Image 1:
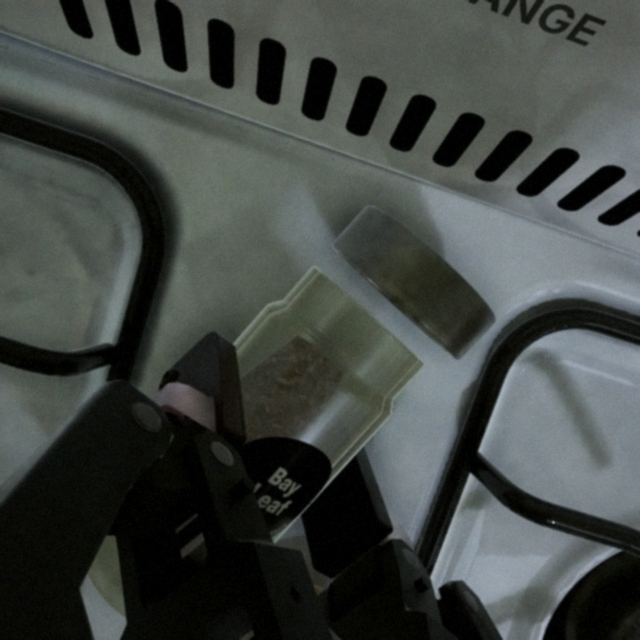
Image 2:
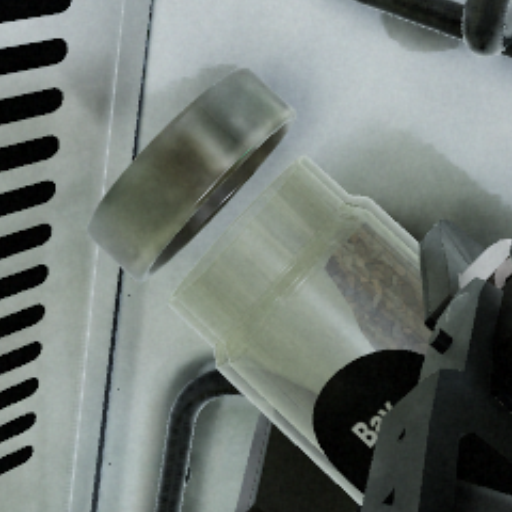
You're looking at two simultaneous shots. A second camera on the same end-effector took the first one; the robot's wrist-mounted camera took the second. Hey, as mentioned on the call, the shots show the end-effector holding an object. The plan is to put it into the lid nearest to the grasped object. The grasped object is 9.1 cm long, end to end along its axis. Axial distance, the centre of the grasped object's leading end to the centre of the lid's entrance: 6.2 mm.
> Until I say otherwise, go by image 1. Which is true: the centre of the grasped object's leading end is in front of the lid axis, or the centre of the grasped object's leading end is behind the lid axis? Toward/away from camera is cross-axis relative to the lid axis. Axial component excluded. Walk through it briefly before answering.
Image 1: leading end at (369, 314), lid at (393, 303)
Image 2: leading end at (237, 227), lid at (222, 196)
Let g be the gap along the axis, d the offset away from image 1's camera, and s the offset to the right in image 1
s ≈ -2.6 mm
In image 1 it looks 6.1 mm out along the axis: 1.0 g + 0.02 d = 6.1
In image 2 it looks 2.2 mm across the axis (down is positive): -0.82 d - 0.57 s = 2.2
Solving: g = 6.1 mm, d = -0.9 mm
=> in front
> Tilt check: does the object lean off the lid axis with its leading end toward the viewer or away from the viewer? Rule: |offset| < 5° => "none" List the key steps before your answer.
Leading end at (369, 314)
50 mm back along its center line: (242, 456)
If it were straight, that would be at (241, 454)
The difference has a component of 0.8 px toward the viewer
At about 1.36 px/mm, that's 0.8 / 1.36 = 0.6 mm
Its tail end leans asin(0.6 / 50) = 1° that way, so its leading end points away from the viewer
=> none
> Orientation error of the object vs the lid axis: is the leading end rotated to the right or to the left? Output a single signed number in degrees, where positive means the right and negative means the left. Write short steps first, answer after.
Leading end at (369, 314)
50 mm back along its center line: (242, 456)
If it were straight, that would be at (241, 454)
The difference has a component of 3.0 px to the right
At about 3.81 px/mm, that's 3.0 / 3.81 = 0.8 mm
Its tail end leans asin(0.8 / 50) = 1° that way, so its leading end points to the left
=> -1
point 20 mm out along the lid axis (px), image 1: (340, 360)
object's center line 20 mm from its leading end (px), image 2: (313, 297)
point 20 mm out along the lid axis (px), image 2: (298, 266)
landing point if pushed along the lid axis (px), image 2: (214, 205)
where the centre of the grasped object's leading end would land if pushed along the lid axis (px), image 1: (385, 296)
